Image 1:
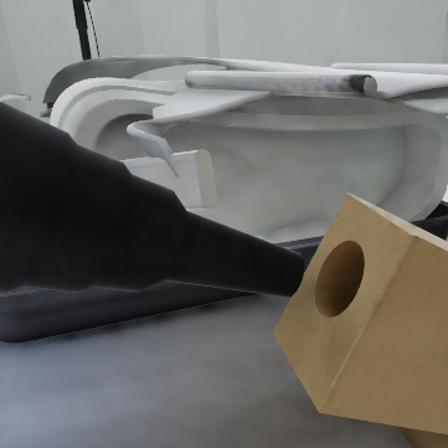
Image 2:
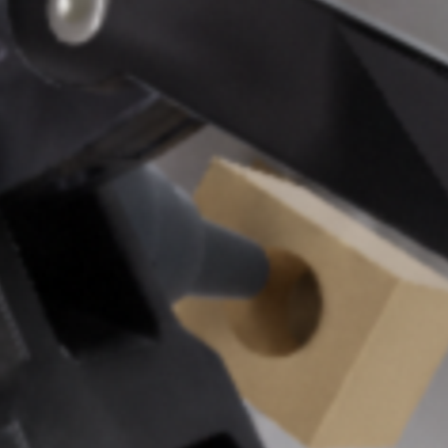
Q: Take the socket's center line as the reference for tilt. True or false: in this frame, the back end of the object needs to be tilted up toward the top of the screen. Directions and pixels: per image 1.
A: True

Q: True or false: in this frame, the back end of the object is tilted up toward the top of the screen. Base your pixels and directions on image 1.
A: False

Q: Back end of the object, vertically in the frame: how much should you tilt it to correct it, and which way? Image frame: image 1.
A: 4.6°, up

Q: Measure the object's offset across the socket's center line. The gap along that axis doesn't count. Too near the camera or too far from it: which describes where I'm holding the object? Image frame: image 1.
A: Too far from it.

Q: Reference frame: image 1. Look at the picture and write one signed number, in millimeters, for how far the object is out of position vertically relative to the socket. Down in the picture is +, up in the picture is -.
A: +2.8 mm
